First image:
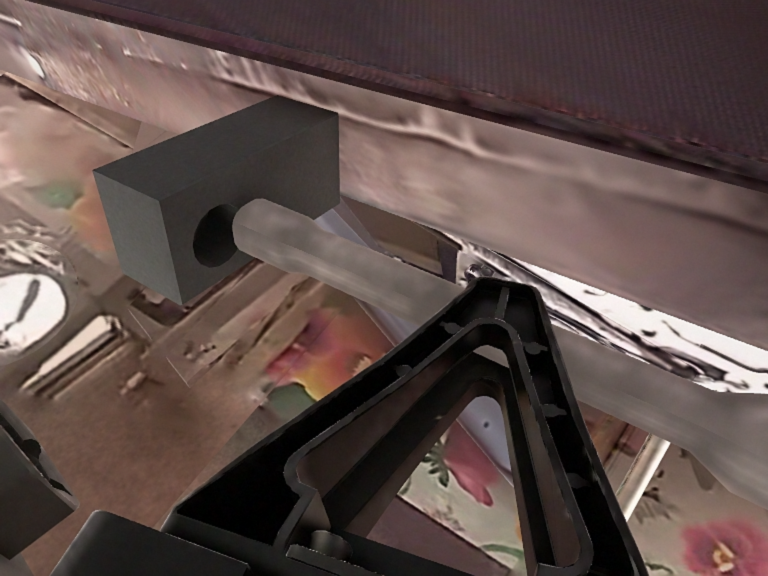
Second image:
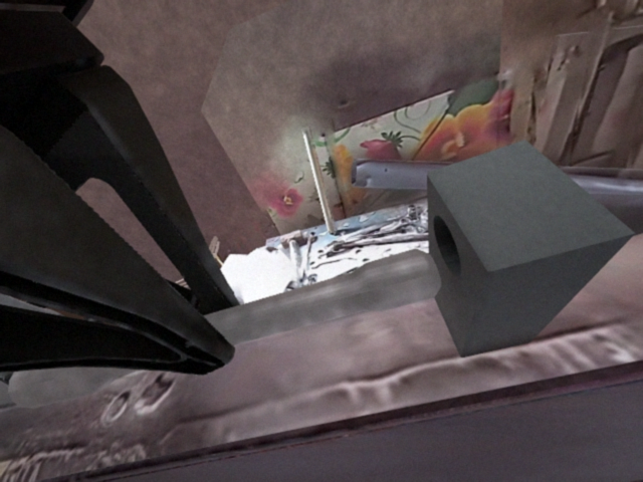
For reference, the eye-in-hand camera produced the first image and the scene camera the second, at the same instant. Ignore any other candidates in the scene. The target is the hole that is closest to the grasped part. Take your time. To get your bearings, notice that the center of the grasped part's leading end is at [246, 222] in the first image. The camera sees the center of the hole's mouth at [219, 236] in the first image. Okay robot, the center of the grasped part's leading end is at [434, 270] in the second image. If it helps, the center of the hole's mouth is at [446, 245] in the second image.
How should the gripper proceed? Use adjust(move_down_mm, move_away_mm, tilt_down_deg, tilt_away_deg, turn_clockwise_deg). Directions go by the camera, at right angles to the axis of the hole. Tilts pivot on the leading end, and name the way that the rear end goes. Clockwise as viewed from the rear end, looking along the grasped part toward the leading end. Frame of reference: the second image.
adjust(-5.6, -3.5, 0, 0, 0)
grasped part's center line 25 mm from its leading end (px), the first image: [320, 254]
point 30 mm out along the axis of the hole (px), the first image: [306, 277]
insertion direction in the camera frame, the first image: [-0.82, -0.37, 0.43]
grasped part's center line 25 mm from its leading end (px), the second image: [350, 293]
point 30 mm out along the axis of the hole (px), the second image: [342, 275]
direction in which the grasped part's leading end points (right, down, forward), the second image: [0.94, -0.30, -0.17]
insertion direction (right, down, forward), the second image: [0.94, -0.30, -0.17]
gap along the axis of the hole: 4.4 mm
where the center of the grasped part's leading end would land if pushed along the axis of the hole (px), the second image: [449, 265]
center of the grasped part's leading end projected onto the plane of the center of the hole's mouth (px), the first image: [234, 216]
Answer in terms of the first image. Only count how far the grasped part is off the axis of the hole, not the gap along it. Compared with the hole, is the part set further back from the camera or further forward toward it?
Further back
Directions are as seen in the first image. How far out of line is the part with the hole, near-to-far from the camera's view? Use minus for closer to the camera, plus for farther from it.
+2.0 mm
